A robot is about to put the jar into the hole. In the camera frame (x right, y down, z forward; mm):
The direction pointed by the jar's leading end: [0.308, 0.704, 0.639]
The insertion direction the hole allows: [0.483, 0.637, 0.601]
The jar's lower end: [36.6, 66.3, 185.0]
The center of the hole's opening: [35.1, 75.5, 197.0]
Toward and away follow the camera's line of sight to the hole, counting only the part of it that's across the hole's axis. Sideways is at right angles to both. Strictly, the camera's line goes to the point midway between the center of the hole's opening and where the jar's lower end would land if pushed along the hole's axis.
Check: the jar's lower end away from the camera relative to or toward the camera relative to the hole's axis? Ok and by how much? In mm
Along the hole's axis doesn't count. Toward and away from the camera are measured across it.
Toward, 6.6 mm

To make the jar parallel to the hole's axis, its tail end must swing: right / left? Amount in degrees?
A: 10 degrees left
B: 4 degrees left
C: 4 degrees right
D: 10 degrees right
A

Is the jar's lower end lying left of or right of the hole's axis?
Right
